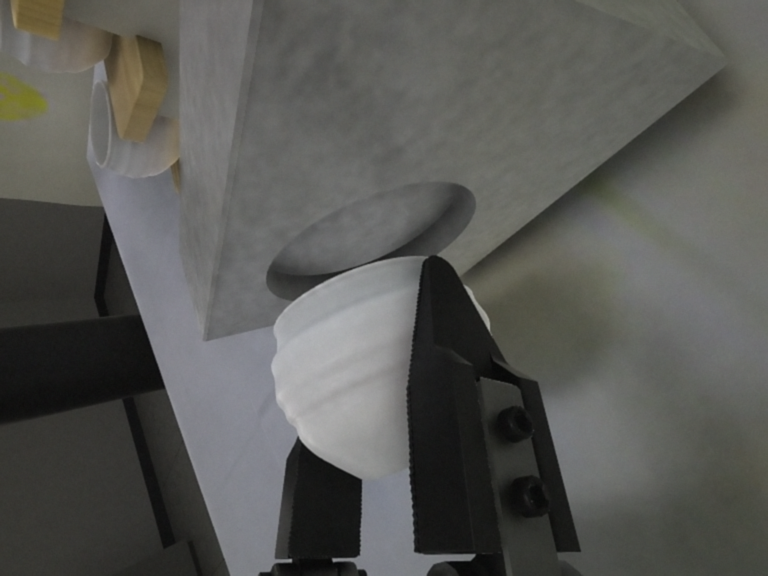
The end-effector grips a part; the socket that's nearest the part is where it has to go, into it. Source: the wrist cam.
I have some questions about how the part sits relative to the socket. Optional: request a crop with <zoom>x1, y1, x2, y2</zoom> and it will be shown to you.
<zoom>140, 40, 570, 470</zoom>
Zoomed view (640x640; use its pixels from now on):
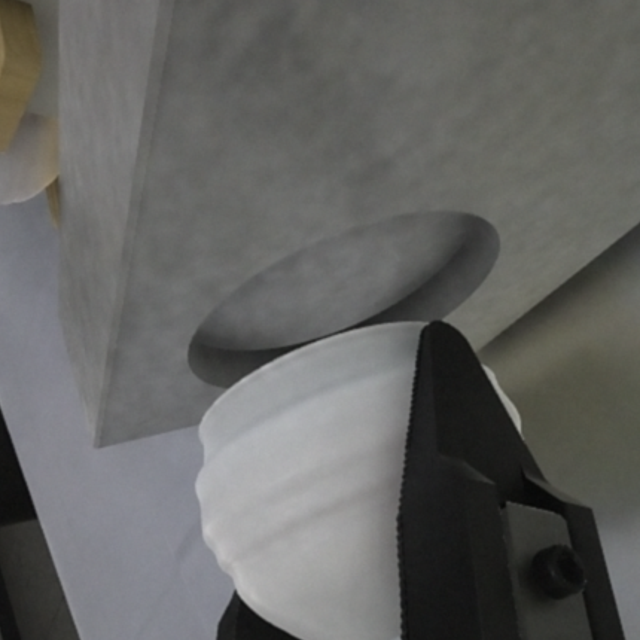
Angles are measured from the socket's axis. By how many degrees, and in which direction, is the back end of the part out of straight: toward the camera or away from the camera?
4.5°, toward the camera
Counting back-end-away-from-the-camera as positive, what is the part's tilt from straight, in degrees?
-4.5 degrees
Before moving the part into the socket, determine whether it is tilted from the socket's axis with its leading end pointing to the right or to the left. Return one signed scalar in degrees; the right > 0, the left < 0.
0.7
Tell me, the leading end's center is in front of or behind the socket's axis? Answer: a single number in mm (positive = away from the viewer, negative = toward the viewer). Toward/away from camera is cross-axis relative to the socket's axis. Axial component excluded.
6.6
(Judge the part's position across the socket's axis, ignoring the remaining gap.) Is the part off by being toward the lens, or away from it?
Away from the lens, 6.6 mm.
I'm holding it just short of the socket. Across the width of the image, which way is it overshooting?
To the left.
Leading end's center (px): (332, 393)
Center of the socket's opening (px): (350, 316)
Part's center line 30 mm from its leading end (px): (388, 538)
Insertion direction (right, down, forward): [-0.38, -0.88, 0.28]
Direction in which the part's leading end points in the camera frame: [-0.36, -0.86, 0.36]
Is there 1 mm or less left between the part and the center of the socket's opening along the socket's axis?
No
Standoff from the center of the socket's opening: 11.1 mm
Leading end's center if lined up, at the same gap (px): (371, 366)
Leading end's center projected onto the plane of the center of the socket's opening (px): (313, 344)
